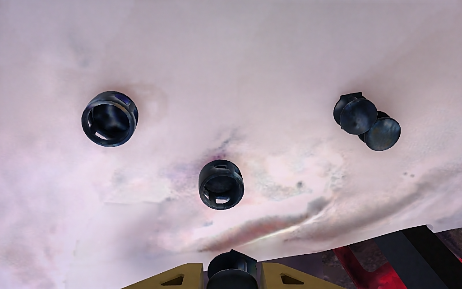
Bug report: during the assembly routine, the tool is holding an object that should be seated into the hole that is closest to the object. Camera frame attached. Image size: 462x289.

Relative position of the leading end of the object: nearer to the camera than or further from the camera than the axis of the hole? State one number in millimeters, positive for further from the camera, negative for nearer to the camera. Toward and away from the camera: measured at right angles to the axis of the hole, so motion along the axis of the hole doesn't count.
1.7
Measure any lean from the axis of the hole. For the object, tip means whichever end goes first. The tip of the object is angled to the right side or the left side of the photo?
It is angled to the right side.
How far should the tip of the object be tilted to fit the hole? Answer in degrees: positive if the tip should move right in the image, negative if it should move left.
-5°
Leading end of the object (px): [232, 270]
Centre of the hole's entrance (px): [222, 192]
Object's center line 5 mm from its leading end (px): [232, 285]
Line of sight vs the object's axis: 44°
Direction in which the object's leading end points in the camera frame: [0.00, -0.41, 0.91]
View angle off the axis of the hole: 34°
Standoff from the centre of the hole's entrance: 35.4 mm
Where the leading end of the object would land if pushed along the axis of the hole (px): [222, 196]
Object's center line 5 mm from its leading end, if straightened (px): [234, 285]
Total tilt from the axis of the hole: 6°
